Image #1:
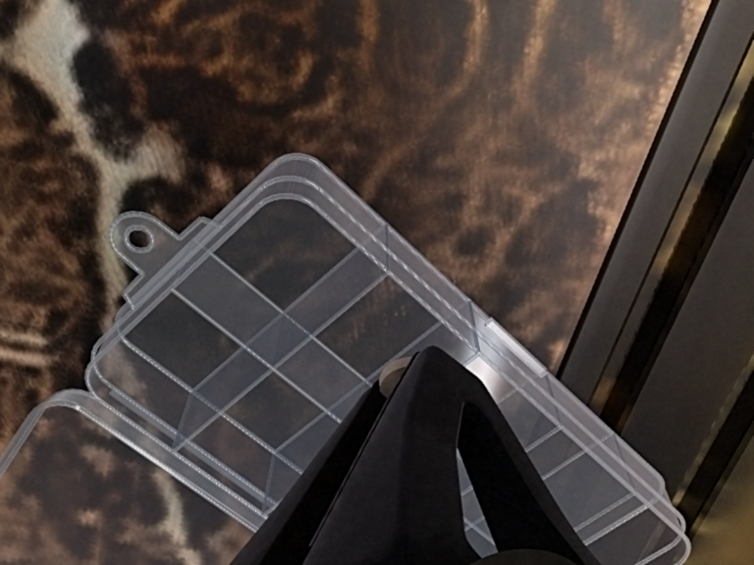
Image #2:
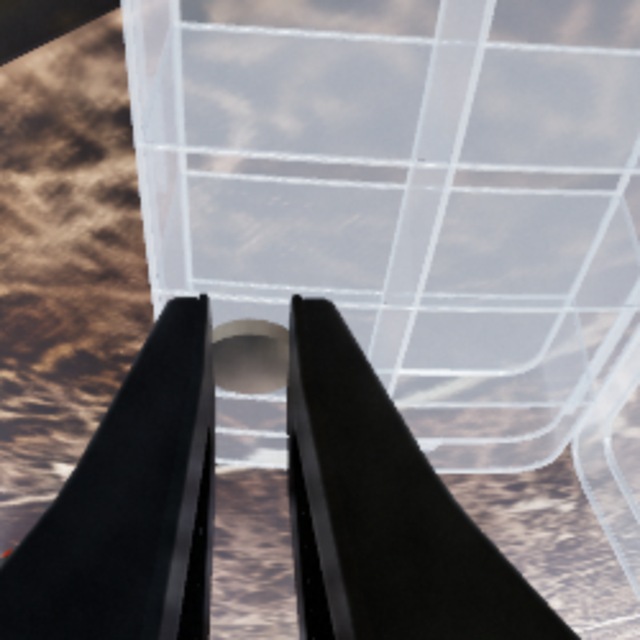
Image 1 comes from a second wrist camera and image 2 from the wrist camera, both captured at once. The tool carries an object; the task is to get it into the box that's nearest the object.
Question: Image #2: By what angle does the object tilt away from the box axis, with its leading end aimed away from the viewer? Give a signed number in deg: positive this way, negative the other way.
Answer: 8
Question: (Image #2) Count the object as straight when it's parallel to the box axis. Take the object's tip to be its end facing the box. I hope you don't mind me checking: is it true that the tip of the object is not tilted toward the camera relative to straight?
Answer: Yes
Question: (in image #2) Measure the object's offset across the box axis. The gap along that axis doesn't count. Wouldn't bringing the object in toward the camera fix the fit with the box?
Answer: Yes
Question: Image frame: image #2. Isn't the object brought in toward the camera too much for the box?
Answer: No
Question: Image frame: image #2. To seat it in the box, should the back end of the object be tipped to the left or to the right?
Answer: left
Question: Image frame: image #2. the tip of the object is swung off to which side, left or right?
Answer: left
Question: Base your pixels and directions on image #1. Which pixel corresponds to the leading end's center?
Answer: (410, 375)
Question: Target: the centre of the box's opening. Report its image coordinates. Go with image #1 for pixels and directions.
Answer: (461, 433)
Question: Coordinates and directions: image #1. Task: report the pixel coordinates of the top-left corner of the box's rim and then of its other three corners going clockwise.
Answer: (366, 440), (478, 356), (557, 426), (445, 502)
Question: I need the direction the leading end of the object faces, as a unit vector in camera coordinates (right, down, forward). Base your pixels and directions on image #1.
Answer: [-0.04, -0.63, 0.78]
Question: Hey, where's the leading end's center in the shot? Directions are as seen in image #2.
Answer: (251, 342)
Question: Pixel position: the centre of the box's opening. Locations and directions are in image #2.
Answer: (290, 236)
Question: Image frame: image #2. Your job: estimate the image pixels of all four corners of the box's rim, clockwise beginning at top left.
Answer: (143, 147), (448, 168), (412, 306), (158, 289)
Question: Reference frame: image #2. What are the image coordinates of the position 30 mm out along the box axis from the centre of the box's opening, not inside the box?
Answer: (271, 498)
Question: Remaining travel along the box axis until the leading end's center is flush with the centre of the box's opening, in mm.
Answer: 2 mm
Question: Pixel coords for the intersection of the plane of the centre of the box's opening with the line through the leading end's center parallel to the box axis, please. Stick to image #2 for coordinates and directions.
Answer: (252, 329)
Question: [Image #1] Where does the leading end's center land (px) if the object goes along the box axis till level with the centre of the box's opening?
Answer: (410, 368)
